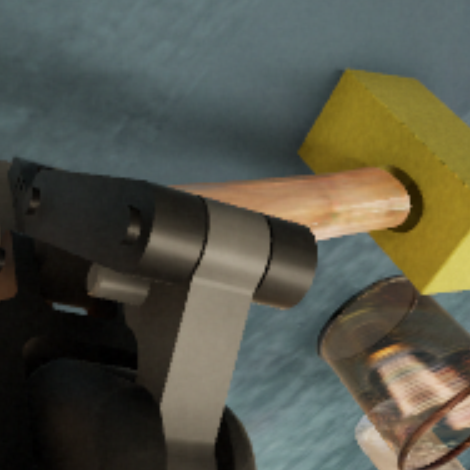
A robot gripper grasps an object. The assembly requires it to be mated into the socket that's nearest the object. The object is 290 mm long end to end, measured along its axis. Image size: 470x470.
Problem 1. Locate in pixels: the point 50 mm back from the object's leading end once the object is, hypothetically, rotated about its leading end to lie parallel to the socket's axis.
(297, 195)
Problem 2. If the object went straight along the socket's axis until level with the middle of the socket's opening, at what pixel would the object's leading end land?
(392, 196)
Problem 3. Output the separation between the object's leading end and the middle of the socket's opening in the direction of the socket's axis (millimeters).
7.1 mm
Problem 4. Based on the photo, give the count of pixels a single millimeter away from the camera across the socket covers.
1.9
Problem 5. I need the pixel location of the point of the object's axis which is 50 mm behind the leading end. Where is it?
(323, 205)
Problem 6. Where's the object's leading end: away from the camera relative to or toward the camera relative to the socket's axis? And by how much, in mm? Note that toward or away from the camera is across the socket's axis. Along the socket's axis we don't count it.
away, 0.9 mm
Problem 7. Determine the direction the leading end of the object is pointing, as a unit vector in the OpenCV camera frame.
[0.62, -0.14, 0.77]
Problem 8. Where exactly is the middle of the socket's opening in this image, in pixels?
(393, 198)
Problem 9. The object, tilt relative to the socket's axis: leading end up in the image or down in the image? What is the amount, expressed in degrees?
up, 4.3 degrees
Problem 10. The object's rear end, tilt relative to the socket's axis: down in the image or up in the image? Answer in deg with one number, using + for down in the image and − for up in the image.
4.3
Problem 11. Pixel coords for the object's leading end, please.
(381, 196)
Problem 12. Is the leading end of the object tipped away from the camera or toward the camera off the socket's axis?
away
